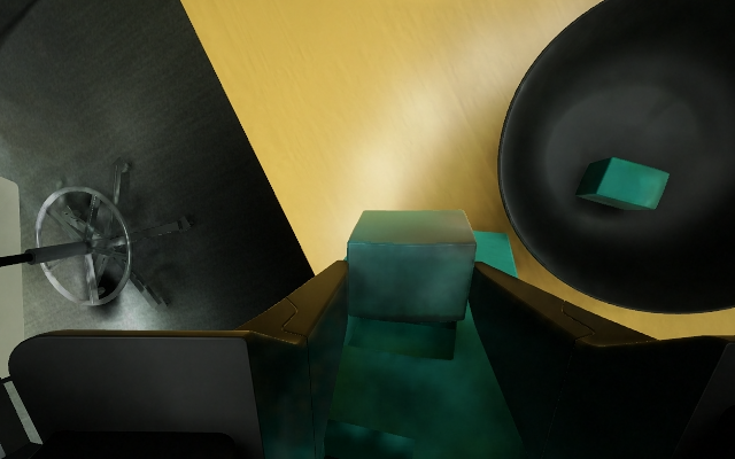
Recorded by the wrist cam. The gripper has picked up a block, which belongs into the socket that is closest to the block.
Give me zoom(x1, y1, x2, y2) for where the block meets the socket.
zoom(310, 199, 570, 459)
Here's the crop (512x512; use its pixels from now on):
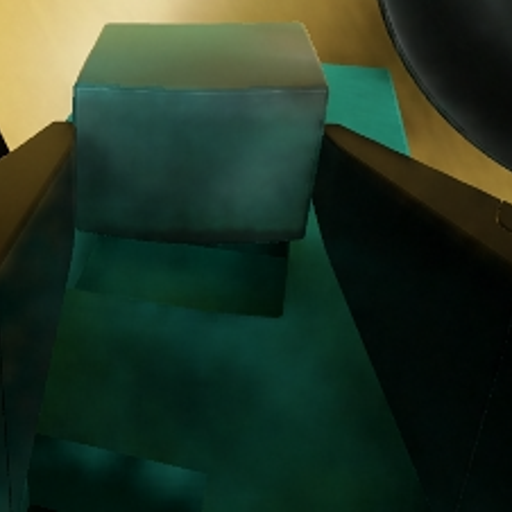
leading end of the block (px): [190, 193]
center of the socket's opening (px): [175, 237]
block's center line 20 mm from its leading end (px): [194, 100]
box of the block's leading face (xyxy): [76, 145, 307, 255]
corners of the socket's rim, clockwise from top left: [97, 173], [292, 199], [285, 326], [37, 282]
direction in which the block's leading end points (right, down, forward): [0.01, 0.92, 0.39]
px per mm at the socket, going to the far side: 3.0
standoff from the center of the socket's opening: 14.5 mm
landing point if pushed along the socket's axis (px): [189, 253]

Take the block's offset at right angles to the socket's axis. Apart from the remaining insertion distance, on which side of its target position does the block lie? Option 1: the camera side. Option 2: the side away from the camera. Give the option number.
1

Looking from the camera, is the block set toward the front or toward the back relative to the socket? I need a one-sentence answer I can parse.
It is set toward the front.

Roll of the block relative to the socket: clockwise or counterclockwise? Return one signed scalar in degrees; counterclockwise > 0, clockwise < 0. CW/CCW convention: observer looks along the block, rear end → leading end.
9

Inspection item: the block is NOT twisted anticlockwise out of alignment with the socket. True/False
False

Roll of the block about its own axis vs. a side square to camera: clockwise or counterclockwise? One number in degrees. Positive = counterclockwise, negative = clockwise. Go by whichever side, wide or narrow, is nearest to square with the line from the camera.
1

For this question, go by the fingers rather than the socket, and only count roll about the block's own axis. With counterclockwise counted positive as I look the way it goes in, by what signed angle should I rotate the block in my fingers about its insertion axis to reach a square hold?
6°

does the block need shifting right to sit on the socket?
no
